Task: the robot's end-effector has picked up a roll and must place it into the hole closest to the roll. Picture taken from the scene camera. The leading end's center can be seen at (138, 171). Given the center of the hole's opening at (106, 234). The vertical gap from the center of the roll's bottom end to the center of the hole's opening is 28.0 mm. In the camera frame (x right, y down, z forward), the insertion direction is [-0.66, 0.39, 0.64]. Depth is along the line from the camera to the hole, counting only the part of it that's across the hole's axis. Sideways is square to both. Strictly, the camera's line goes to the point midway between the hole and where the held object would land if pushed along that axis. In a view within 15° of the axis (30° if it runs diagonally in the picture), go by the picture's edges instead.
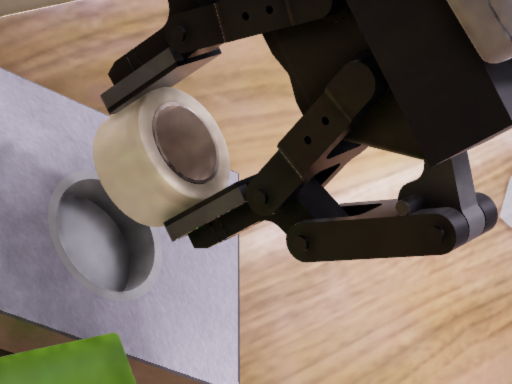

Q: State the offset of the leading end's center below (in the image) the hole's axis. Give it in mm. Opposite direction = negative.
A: -11.8
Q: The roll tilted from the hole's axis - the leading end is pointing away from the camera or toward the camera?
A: Toward
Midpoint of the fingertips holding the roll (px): (164, 156)
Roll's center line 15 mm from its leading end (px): (169, 152)
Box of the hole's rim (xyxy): [56, 179, 154, 291]
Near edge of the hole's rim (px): (69, 259)
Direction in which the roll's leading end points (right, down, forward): [-0.71, 0.40, 0.58]
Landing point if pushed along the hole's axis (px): (87, 205)
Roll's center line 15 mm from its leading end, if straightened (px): (167, 152)
